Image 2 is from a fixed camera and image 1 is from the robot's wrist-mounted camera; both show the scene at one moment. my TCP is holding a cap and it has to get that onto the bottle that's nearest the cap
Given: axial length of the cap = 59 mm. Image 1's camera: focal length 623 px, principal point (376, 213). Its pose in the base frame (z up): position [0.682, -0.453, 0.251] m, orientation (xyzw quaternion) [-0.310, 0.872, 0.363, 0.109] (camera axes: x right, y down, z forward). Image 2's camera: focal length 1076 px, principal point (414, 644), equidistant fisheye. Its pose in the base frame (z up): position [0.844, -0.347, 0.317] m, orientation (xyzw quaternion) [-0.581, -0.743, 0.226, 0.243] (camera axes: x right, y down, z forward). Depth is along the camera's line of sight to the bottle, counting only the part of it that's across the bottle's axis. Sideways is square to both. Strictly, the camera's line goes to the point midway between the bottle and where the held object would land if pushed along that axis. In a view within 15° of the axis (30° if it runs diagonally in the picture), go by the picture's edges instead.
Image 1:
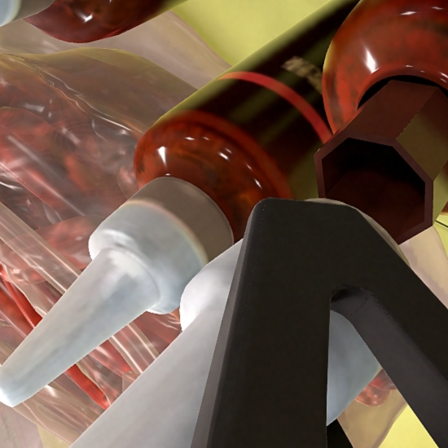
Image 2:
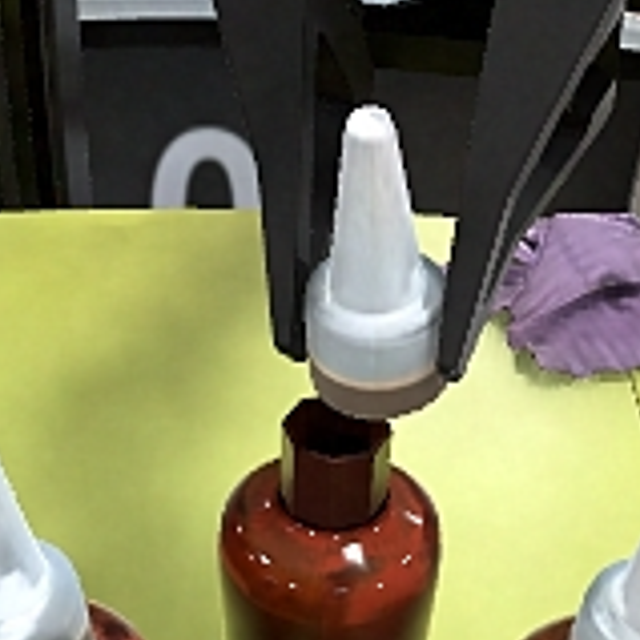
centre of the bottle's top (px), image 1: (372, 189)
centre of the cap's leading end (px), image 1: (341, 278)
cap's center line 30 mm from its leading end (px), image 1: (204, 401)
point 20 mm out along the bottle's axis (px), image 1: (312, 266)
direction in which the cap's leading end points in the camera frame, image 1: [0.51, -0.41, 0.76]
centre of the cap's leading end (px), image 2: (380, 368)
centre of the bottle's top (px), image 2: (337, 426)
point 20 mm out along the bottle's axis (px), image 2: (342, 346)
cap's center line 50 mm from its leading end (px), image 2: (369, 157)
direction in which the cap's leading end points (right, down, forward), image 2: [0.01, 0.50, 0.87]
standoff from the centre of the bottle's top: 13 mm
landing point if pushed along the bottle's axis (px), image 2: (376, 418)
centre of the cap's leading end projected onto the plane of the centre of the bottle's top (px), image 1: (375, 230)

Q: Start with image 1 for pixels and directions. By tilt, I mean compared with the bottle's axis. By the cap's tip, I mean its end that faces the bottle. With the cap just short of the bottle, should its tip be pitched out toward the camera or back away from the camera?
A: Out toward the camera

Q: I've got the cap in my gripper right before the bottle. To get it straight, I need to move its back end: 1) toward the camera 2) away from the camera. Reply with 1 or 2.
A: 2

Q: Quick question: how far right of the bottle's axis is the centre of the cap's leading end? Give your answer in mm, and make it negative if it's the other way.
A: 5

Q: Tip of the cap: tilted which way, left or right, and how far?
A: 10° to the right

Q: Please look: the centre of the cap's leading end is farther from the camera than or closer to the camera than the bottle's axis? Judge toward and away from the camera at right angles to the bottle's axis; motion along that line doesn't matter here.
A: farther

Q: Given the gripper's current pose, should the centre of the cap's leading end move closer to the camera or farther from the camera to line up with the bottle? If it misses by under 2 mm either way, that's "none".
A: closer
